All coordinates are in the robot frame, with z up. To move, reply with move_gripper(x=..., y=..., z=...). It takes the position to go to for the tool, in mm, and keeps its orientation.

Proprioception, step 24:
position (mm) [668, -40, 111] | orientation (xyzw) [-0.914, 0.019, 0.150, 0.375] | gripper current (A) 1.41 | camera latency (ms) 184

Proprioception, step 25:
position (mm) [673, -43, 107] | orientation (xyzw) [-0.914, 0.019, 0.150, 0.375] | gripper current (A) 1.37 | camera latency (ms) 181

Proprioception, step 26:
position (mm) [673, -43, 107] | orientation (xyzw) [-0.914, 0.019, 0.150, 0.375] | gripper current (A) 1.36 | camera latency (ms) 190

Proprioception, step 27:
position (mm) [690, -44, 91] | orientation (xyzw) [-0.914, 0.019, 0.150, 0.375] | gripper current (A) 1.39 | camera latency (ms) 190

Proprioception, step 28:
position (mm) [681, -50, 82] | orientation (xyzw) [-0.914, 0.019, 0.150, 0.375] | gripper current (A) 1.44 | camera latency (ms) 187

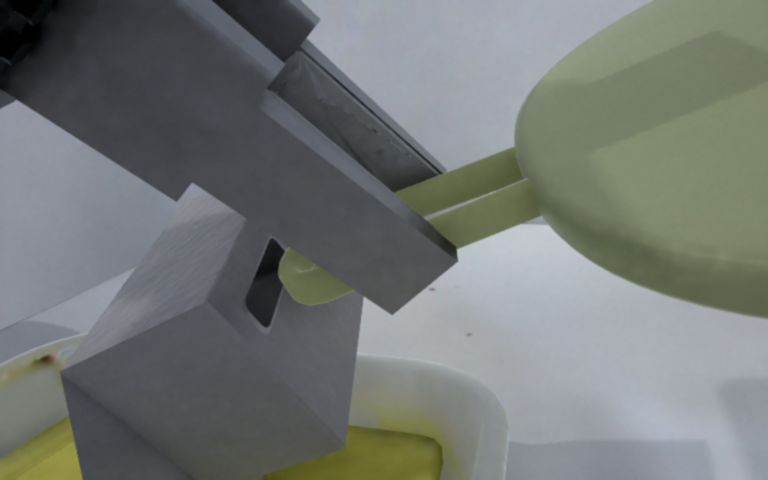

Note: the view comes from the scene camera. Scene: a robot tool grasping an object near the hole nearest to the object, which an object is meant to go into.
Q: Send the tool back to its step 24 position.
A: move_gripper(x=668, y=-40, z=111)
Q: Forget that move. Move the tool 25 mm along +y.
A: move_gripper(x=681, y=-25, z=82)
